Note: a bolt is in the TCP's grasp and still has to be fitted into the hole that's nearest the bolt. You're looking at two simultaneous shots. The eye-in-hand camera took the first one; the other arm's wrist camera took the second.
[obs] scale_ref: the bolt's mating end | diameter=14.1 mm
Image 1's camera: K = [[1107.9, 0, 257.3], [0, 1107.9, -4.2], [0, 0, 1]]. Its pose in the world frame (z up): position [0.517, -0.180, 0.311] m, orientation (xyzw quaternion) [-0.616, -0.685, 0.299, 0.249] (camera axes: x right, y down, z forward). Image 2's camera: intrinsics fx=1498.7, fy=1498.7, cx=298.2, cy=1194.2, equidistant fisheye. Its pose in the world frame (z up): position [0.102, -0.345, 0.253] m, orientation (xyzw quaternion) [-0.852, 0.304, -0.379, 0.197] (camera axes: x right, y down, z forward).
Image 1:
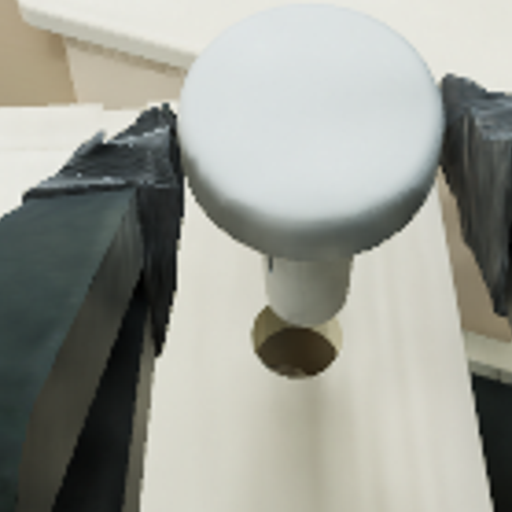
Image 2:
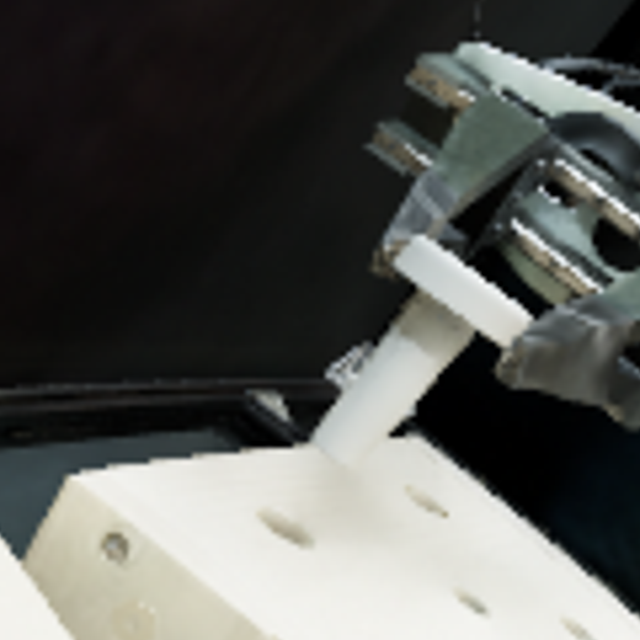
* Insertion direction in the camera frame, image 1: [0.03, 0.72, 0.70]
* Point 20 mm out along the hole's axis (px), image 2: [329, 463]
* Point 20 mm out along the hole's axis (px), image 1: [296, 275]
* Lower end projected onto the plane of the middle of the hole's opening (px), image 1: [306, 351]
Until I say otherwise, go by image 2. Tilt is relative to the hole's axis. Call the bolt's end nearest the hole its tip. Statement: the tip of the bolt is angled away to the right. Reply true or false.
false
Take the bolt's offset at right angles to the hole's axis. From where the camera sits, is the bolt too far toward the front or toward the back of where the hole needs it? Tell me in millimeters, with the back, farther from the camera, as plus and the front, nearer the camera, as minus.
+3.4 mm
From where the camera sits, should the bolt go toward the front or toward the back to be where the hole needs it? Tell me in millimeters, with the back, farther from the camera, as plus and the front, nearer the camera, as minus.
-3.4 mm
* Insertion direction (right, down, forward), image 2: [-0.53, 0.57, 0.64]
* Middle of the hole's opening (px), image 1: [297, 335]
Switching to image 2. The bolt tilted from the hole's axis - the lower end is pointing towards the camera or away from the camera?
Towards
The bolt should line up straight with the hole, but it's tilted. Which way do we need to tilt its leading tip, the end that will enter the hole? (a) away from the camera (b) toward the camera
a
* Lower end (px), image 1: [306, 287]
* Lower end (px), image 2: [333, 454]
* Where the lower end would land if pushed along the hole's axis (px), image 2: [286, 522]
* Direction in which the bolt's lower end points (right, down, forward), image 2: [-0.58, 0.62, 0.53]
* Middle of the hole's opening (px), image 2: [285, 527]
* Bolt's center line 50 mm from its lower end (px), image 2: [461, 293]
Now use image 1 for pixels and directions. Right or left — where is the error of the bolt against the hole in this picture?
Right
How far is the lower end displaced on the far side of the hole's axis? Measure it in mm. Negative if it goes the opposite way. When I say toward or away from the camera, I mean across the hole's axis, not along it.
-3.0
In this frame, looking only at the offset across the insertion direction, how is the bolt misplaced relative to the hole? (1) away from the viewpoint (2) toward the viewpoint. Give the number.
2
